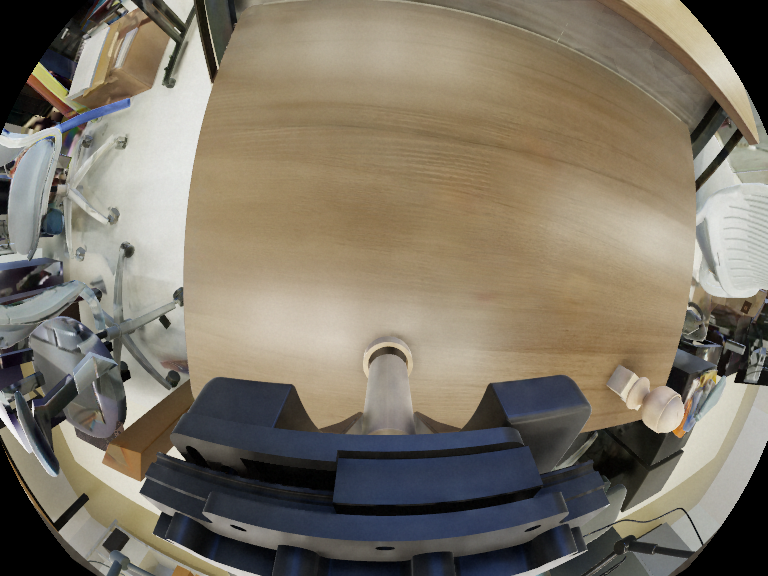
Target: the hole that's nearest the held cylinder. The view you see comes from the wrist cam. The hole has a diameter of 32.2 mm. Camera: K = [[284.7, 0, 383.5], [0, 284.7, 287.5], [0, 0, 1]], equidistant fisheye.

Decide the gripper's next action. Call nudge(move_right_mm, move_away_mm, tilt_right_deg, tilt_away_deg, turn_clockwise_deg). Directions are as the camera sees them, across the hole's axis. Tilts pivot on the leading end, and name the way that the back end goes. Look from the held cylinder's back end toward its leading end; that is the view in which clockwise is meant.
nudge(0.1, -0.1, 1, -2, 0)
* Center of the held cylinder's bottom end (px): [388, 370]
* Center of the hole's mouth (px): [387, 365]
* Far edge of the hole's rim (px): [389, 382]
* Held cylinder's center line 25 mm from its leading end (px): [388, 387]
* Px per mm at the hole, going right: 1.2
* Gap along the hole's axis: 10.4 mm
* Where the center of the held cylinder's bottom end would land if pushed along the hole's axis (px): [387, 365]
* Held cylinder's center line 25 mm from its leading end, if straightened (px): [389, 385]
